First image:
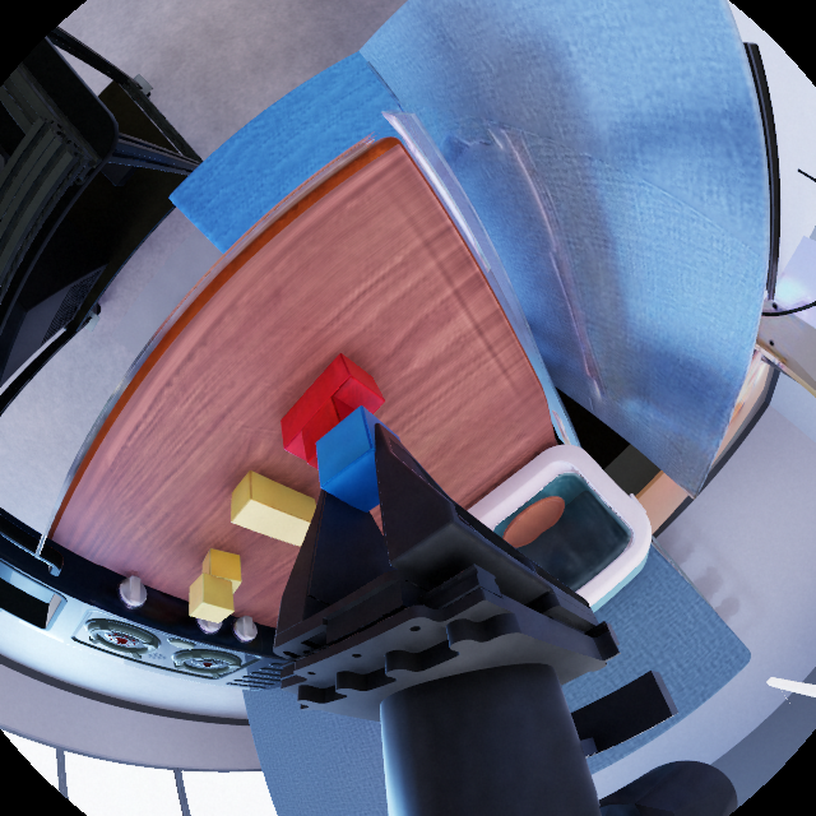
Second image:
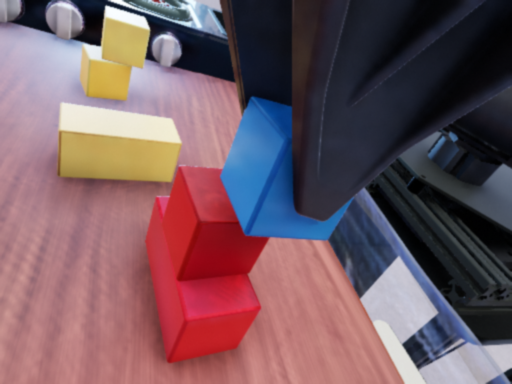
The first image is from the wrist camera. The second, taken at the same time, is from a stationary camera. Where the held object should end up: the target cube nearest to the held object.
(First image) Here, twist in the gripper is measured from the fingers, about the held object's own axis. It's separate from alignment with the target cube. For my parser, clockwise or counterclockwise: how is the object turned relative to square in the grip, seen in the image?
clockwise
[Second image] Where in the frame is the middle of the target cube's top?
[228, 192]
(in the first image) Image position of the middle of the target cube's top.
[345, 457]
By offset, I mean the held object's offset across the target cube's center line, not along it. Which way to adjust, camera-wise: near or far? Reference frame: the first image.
Far.
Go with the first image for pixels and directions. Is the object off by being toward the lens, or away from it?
Toward the lens, 14 mm.
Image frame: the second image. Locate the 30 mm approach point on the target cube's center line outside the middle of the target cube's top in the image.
[259, 116]
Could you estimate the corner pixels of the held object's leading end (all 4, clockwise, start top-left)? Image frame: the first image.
[314, 441], [361, 403], [399, 436], [354, 469]
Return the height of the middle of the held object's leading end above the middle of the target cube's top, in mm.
7 mm
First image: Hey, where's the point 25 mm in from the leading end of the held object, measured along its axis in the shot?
[366, 477]
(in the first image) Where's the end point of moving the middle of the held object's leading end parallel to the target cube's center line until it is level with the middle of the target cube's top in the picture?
[354, 431]
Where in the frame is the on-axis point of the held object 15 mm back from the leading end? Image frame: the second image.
[289, 168]
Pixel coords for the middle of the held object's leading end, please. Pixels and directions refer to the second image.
[270, 208]
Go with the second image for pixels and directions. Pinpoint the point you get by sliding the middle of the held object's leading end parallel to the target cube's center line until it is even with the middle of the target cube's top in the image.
[263, 222]
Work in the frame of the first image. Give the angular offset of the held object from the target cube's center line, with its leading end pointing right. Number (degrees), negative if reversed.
5
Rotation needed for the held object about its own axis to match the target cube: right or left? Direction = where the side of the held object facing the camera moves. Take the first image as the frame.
Left
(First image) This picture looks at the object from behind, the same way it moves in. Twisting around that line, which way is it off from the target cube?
Clockwise.
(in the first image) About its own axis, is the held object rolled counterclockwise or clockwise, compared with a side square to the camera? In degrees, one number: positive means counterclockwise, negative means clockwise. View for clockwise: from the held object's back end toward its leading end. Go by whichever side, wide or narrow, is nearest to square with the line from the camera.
32
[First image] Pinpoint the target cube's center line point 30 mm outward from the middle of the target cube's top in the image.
[360, 499]
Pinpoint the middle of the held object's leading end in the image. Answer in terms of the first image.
[357, 439]
